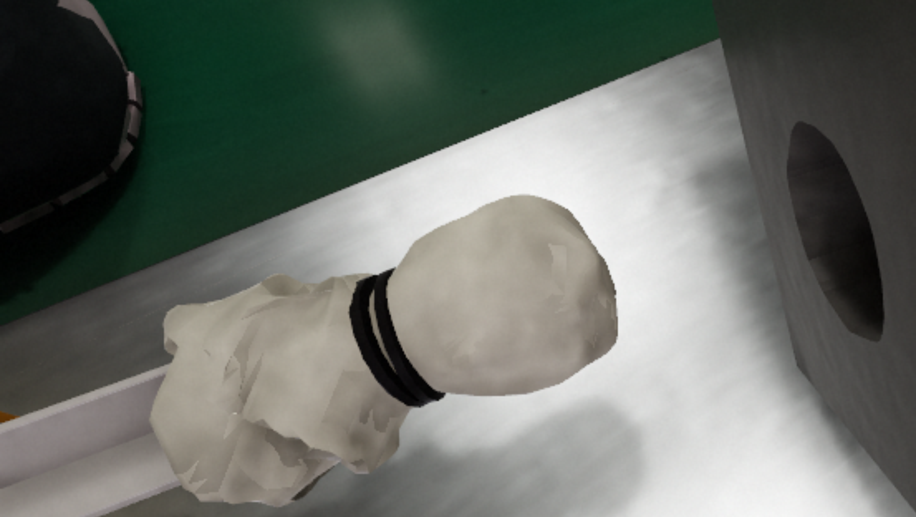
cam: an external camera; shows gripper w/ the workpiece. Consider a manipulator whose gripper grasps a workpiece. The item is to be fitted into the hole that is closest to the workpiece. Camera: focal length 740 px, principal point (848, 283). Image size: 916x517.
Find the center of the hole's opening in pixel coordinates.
(831, 235)
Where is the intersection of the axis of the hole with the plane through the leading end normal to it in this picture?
(620, 304)
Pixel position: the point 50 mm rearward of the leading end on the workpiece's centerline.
(74, 467)
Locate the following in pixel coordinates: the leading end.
(606, 268)
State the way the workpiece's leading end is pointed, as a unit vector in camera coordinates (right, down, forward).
[0.91, -0.37, 0.19]
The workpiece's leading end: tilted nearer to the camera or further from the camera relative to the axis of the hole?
nearer
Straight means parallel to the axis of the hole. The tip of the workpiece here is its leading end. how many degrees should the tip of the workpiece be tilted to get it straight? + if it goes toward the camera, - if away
-7°
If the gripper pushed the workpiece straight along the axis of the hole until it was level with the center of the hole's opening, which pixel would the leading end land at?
(812, 204)
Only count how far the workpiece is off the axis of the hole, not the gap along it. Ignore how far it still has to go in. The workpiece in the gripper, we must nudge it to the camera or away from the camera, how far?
To the camera, 3.4 mm.
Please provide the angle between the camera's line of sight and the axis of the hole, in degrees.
72°
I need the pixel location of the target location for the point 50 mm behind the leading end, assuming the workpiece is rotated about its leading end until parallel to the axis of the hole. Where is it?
(7, 453)
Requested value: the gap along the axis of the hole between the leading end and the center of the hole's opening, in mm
23.4 mm
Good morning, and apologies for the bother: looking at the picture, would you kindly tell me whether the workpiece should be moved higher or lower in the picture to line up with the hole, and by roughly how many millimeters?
Lower, by 3.9 mm
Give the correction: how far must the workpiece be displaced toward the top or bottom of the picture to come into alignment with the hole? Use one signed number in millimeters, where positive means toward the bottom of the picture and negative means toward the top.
+3.9 mm
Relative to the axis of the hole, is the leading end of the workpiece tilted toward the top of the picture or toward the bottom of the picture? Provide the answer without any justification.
up
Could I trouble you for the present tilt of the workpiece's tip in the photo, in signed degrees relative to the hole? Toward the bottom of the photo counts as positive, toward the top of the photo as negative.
-3°
